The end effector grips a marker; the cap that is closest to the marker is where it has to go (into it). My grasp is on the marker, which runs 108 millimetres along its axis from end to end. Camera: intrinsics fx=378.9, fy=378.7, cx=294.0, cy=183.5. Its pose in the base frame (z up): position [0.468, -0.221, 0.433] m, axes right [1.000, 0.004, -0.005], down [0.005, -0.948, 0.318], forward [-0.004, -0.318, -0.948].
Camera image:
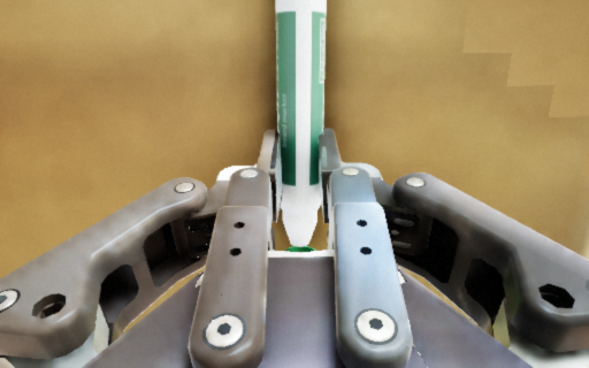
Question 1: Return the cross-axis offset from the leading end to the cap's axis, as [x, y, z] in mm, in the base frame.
[0.5, 0.0, 0.3]

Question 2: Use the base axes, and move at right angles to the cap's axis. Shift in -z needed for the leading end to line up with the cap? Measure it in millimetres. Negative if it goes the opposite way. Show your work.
Move right ≈ 0.5 mm, along [1.00, 0.00, 0.01]
Move away from the camera ≈ -0.3 mm, along [0.01, 0.00, -1.00]
z: 0.5 × 0.01 + -0.3 × -1.0 = 0.3 mm
Answer: -0.3

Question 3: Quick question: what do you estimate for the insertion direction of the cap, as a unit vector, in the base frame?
[0.00, -1.00, 0.00]

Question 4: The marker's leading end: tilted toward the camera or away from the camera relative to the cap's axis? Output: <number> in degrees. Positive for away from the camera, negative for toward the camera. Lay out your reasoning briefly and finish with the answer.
If it were straight, the marker would be seen about 63° from end-on
It's seen about 63° from end-on
Its rear end leans 63 - 63 = 0°
Answer: 0

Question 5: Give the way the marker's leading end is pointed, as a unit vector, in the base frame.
[0.00, -1.00, 0.01]

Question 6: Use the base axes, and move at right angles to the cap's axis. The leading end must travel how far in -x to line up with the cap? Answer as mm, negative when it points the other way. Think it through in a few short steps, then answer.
Move right ≈ 0.5 mm, along [1.00, 0.00, 0.01]
Move away from the camera ≈ -0.3 mm, along [0.01, 0.00, -1.00]
x: 0.5 × 1.0 + -0.3 × 0.01 = 0.5 mm
Answer: -0.5
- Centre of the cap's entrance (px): (300, 254)
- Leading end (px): (299, 242)
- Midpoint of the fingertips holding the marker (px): (299, 151)
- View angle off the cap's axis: 61 deg
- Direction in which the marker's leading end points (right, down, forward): [0.00, 0.95, 0.31]
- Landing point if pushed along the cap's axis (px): (299, 254)
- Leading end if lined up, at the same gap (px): (300, 242)
